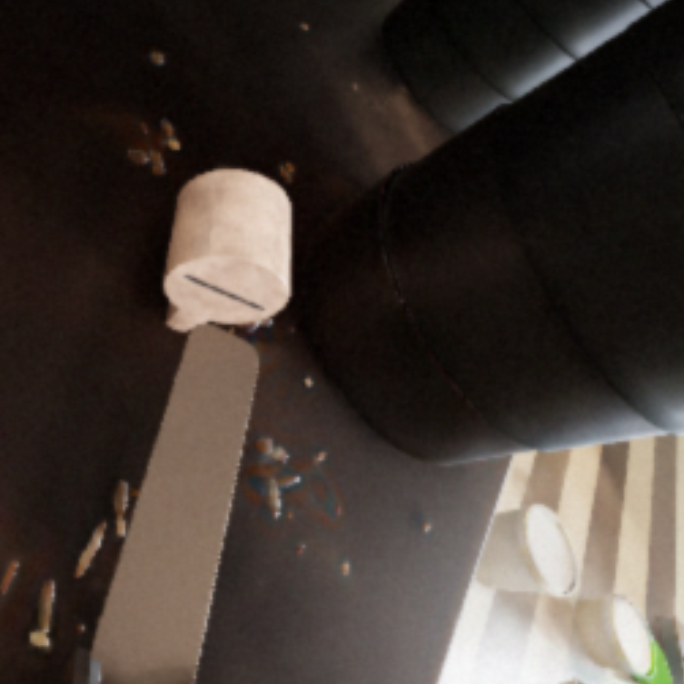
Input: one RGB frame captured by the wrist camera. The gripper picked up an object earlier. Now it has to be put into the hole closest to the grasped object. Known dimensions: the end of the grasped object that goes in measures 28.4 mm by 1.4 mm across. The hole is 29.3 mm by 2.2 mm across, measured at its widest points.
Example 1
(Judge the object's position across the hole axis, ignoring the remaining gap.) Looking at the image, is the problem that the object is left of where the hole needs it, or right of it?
It's right of it.
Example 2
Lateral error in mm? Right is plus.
2 mm
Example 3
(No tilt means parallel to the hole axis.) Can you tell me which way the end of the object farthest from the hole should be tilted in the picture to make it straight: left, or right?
Right
